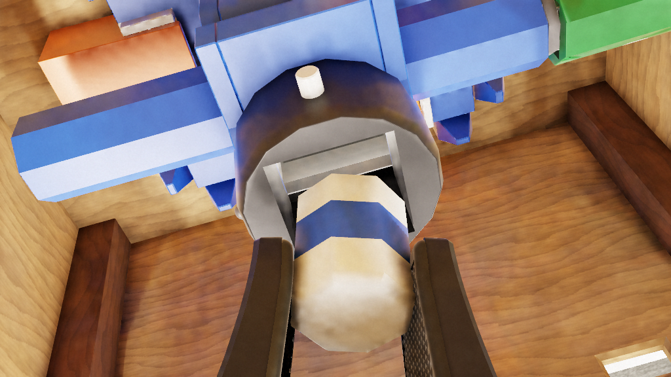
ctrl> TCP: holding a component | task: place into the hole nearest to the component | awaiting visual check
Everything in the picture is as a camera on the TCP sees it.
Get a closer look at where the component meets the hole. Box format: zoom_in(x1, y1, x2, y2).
zoom_in(160, 57, 480, 377)
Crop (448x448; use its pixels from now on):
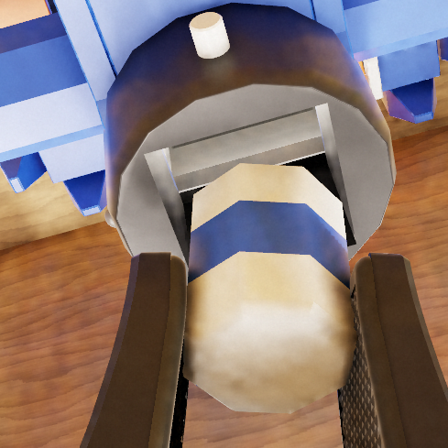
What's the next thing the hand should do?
Swing the component's tail end 9° right, pivoting on its leading end. Then guide it straight in.
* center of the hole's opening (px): (257,201)
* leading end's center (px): (265,212)
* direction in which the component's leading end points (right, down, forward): [0.00, -0.64, 0.76]
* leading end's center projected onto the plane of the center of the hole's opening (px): (260,193)
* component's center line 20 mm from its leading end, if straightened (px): (289,308)
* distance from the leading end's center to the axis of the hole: 1.8 mm
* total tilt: 9°
